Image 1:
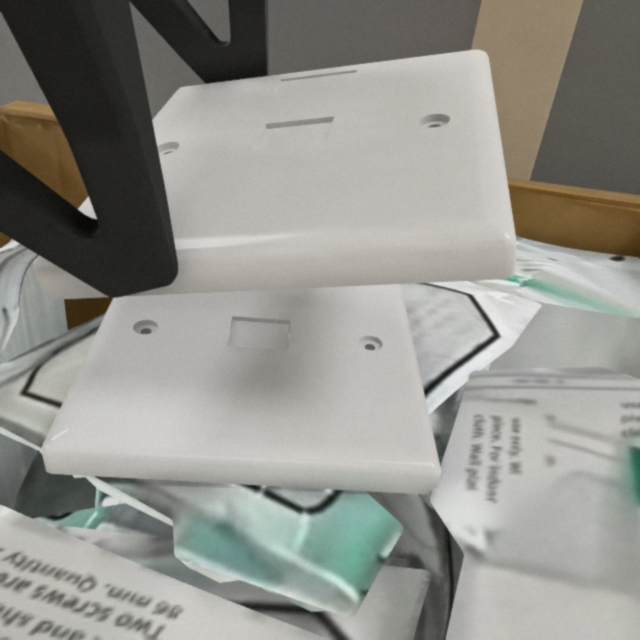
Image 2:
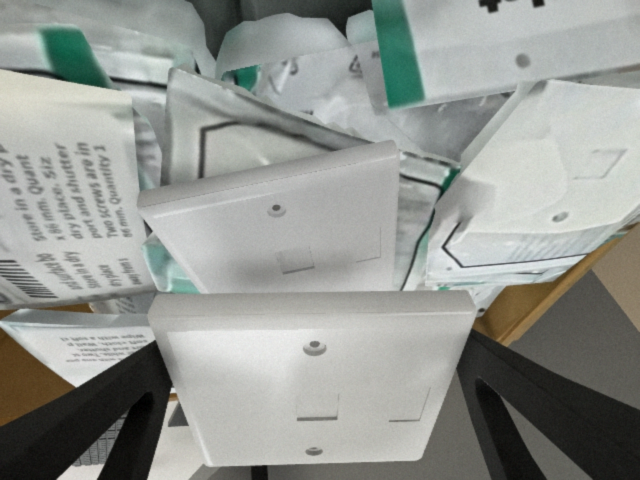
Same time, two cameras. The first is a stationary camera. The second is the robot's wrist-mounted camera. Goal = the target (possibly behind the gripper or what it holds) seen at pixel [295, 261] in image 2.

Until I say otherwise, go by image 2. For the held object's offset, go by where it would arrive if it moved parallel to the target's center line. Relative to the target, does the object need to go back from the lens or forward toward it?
Forward toward the lens, 8.2 mm.
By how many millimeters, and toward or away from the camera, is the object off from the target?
8.2 mm away from the camera.
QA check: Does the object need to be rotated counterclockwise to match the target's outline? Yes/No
Yes
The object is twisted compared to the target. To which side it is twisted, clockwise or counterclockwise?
Clockwise
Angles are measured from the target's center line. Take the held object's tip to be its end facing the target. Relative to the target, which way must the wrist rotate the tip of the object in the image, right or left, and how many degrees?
Left, 7 degrees
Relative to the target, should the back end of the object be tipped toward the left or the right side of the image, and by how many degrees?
Toward the right side, 7 degrees
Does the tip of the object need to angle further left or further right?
Further left
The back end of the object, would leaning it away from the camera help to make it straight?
Yes
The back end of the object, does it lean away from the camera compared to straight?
No
